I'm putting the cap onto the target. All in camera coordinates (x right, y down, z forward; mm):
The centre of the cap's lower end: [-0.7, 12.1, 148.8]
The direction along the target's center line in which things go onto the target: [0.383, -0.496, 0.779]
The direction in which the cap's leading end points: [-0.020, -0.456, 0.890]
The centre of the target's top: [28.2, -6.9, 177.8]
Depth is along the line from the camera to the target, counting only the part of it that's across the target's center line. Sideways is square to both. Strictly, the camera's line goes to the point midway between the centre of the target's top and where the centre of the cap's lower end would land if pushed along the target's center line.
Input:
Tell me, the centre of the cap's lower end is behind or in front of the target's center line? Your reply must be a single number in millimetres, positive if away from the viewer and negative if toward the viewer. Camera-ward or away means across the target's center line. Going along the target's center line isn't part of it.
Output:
5.8
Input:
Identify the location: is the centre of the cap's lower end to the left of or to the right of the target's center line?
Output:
Left
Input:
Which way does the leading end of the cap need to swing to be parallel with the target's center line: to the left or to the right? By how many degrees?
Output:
19° right
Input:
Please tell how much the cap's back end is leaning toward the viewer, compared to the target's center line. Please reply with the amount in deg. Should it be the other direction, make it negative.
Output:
15
